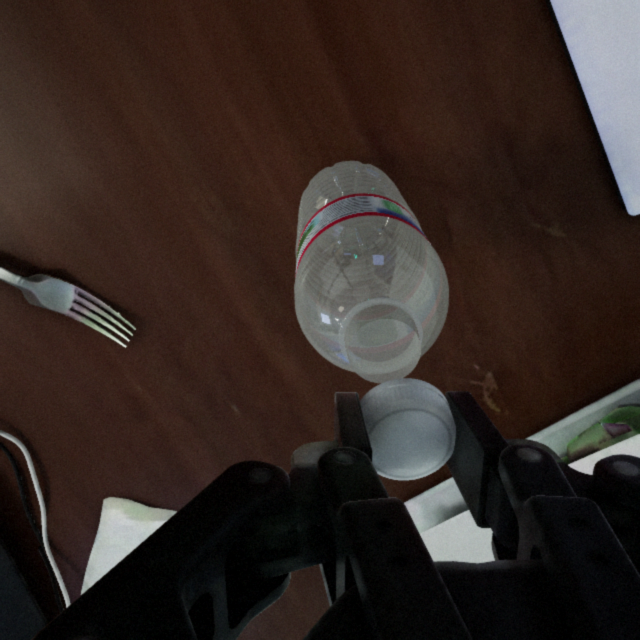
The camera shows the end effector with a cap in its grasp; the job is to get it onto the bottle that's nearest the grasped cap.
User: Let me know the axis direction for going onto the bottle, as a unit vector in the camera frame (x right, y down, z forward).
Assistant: [-0.01, -0.42, 0.91]

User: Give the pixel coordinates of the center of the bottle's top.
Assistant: (384,352)

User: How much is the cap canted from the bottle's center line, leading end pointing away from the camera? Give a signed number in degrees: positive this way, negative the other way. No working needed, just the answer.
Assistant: -1

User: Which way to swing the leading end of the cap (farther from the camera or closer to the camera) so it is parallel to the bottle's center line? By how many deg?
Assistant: 1 degree farther

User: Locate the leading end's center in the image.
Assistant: (401,418)

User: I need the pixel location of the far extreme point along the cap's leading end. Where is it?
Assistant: (410,455)

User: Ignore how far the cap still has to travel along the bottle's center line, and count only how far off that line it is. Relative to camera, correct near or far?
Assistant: Near

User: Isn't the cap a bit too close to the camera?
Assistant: No

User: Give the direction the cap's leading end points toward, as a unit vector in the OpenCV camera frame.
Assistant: [-0.03, -0.44, 0.90]

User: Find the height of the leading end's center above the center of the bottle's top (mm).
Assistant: 27

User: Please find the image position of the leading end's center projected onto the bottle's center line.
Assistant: (395,396)

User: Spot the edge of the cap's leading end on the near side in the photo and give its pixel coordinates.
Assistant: (391,379)

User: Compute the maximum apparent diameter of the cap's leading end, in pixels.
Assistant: 98

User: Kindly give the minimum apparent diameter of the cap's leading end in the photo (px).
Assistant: 78

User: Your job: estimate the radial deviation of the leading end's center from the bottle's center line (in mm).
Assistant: 8
